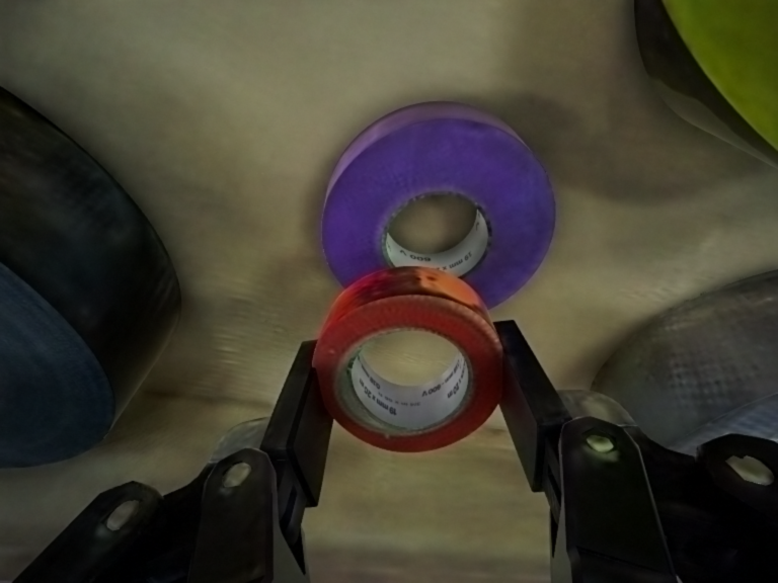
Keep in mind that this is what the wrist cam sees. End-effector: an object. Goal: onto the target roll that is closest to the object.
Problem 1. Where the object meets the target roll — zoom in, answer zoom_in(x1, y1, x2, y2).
zoom_in(210, 0, 640, 430)
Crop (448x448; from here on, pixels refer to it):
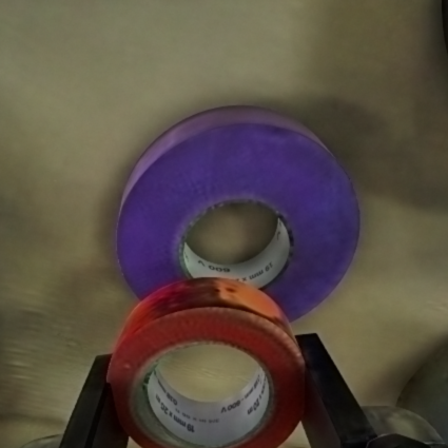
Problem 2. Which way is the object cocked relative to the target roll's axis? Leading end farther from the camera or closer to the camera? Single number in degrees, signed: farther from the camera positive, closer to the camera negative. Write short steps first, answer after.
If it were straight, the object would be seen about 49° from end-on
It's seen about 35° from end-on
Its back end leans 49 - 35 = 14° closer to the camera, so its leading end points farther from the camera
=> 14
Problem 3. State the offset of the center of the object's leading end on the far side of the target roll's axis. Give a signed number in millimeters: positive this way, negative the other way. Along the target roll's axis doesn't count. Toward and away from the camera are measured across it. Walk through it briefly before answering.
Leading end at [207, 359], target roll at [237, 253]
Gap along the axis ≈ 24.5 mm
Pushed straight on, it lands at [204, 304]
Its miss has a component of 46.4 px farther from the camera
Scale that way ≈ 2.48 px/mm
Offset = 46.4 / 2.48 = 18.7 mm
=> 18.7
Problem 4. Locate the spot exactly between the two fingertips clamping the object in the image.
[207, 365]
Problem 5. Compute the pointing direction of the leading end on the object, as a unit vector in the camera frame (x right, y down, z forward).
[0.02, -0.45, 0.89]
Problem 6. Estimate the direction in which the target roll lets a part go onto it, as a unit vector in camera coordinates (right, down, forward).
[0.00, -0.65, 0.76]
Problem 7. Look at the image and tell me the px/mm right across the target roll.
3.3
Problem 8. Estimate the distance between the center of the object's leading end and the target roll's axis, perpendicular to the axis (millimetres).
22.4 mm
